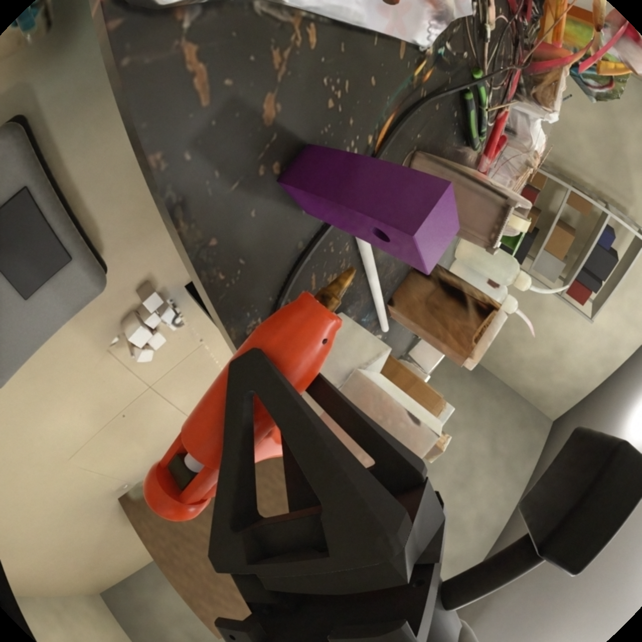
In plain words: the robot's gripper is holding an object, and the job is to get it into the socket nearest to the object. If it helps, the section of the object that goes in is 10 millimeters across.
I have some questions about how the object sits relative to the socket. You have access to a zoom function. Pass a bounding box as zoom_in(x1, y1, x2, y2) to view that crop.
zoom_in(300, 180, 450, 330)
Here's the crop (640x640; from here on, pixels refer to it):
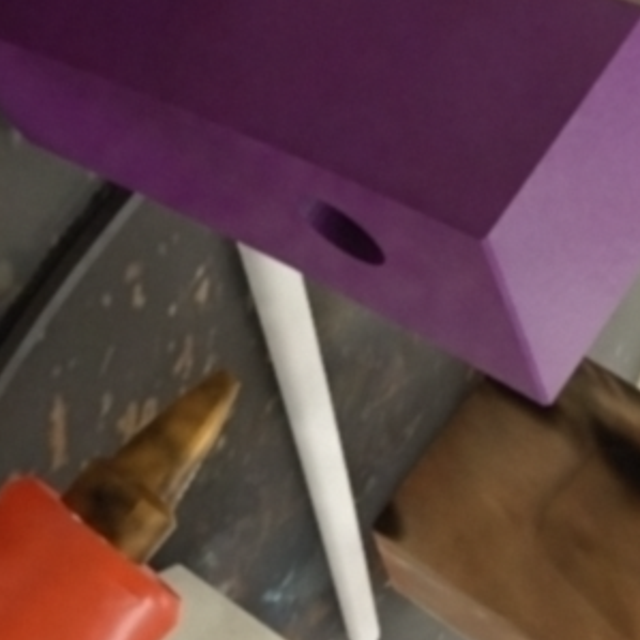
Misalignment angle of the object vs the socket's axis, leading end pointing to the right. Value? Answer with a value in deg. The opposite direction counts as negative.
3
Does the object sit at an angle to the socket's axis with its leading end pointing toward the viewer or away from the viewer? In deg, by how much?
2° toward
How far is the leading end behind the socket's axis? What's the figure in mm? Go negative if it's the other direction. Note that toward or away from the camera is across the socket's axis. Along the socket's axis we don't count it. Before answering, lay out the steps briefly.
Leading end at (230, 376), socket at (339, 230)
Gap along the axis ≈ 20.6 mm
Pushed straight in, it lands at (355, 208)
Its miss has a component of 27.5 px toward the viewer
Scale that way ≈ 3.0 px/mm
Offset = 27.5 / 3.0 = 9.2 mm
Answer: -9.2
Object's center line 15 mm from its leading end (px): (127, 499)
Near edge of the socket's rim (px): (349, 217)
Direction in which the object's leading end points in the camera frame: [0.64, -0.77, -0.09]
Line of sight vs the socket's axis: 73°
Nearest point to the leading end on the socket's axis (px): (222, 387)
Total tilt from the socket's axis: 4°
